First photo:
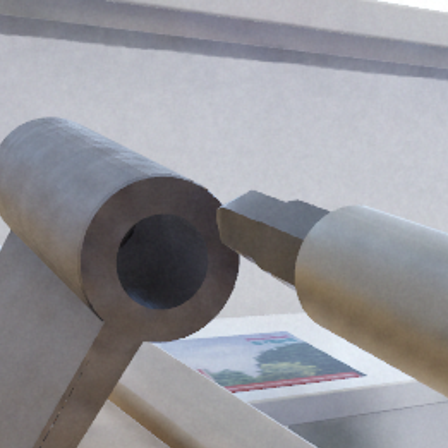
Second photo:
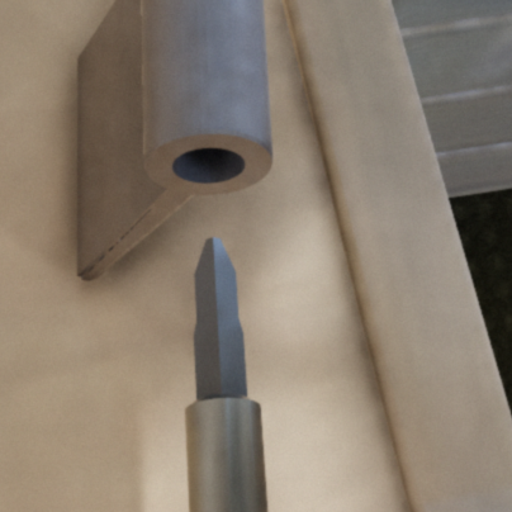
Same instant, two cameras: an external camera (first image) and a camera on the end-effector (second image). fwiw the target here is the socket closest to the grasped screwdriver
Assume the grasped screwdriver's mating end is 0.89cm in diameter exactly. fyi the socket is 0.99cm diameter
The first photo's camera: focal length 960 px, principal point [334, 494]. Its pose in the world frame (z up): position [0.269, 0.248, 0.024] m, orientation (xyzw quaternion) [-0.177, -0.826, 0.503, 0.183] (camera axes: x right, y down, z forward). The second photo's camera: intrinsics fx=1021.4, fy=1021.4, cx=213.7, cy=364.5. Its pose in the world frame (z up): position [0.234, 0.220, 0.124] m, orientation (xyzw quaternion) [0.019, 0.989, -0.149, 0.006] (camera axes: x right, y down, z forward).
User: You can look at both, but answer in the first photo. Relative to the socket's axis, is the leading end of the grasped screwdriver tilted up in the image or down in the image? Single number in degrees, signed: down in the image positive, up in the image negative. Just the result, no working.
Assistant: +1
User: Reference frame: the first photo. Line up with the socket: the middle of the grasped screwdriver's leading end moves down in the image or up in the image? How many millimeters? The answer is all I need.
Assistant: 7.7 mm down
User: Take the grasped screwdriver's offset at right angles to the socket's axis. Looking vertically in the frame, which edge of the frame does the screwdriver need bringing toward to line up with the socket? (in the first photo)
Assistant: The bottom edge
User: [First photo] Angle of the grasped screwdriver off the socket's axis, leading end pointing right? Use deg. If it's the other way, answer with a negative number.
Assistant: -1
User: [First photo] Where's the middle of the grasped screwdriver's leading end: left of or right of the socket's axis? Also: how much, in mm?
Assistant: 1.3 mm right
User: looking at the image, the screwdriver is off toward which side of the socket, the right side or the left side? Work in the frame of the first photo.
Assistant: the right side
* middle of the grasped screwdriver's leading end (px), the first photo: [226, 214]
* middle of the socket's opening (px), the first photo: [163, 262]
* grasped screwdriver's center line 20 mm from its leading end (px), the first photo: [338, 264]
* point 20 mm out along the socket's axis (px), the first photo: [241, 319]
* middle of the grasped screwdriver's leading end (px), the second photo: [213, 240]
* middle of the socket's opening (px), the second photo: [208, 166]
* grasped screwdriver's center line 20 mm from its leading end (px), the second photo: [221, 395]
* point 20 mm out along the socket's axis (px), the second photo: [214, 305]
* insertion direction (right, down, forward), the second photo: [-0.04, -0.95, 0.30]
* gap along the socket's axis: 14.4 mm
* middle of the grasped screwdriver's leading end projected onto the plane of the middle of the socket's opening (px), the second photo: [209, 136]
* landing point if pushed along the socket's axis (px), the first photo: [169, 184]
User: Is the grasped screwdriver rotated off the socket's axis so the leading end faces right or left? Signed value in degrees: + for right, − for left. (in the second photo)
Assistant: -1
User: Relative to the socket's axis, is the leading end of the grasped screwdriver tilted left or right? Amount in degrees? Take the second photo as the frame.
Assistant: 1° left
